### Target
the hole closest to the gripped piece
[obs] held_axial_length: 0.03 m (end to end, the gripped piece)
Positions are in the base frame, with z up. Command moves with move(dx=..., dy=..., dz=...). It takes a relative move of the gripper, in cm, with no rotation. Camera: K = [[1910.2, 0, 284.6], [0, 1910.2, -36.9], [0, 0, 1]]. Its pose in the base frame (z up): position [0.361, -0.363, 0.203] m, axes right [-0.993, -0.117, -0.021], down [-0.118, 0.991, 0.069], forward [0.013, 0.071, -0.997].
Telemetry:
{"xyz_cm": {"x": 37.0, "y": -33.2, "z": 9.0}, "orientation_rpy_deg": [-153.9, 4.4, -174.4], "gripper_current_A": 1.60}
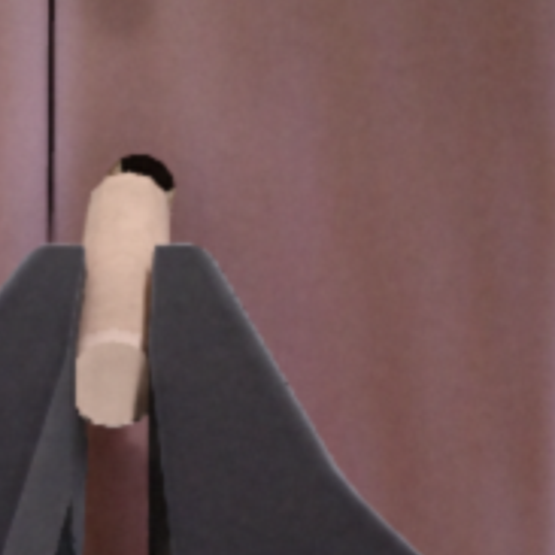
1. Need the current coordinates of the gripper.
{"x": 37.0, "y": -33.2, "z": 9.0}
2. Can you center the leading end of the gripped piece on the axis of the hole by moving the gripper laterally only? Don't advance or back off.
move(dx=0.0, dy=0.1, dz=0.0)
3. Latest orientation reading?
[-153.9, 4.4, -174.4]
